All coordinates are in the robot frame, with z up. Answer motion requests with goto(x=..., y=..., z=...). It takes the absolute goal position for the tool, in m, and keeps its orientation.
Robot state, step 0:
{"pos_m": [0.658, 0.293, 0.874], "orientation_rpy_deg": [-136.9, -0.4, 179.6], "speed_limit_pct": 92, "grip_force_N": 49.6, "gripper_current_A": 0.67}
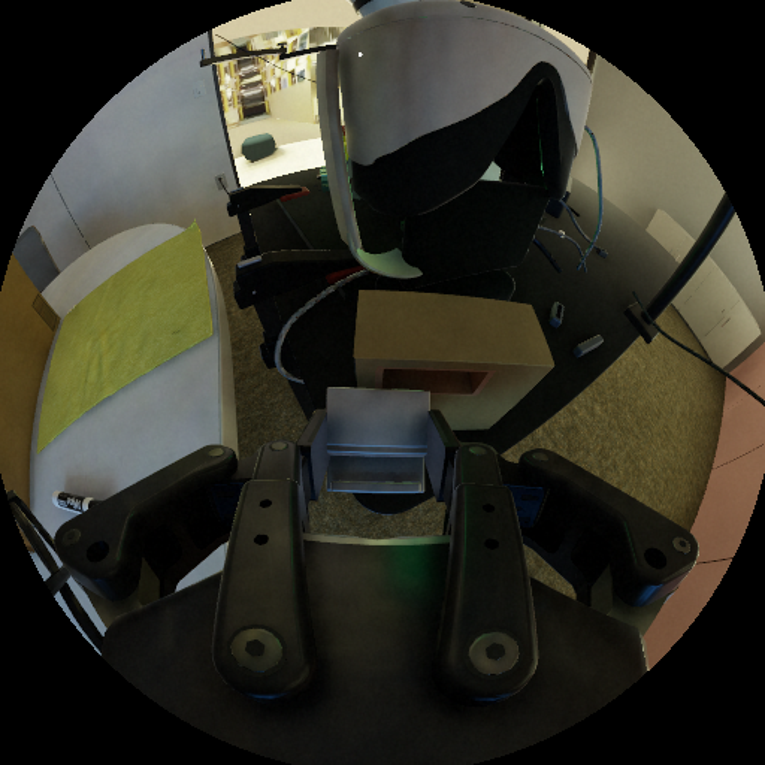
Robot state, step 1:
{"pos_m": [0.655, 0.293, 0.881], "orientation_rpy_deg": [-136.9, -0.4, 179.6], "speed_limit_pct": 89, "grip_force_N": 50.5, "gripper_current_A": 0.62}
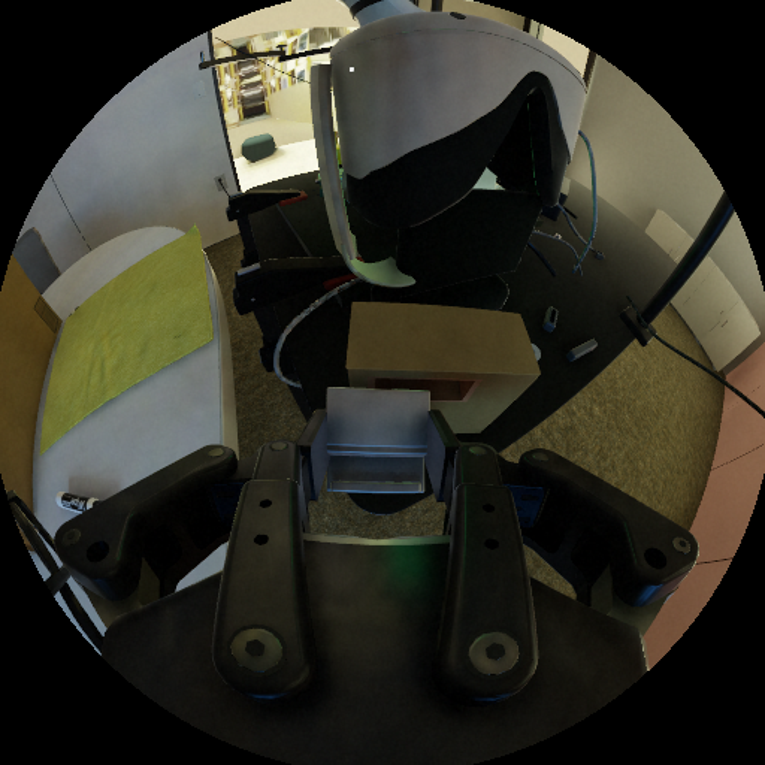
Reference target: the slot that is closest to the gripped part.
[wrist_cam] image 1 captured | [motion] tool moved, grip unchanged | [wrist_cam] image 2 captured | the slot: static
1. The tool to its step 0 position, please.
goto(x=0.658, y=0.293, z=0.874)
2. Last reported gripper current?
0.62 A
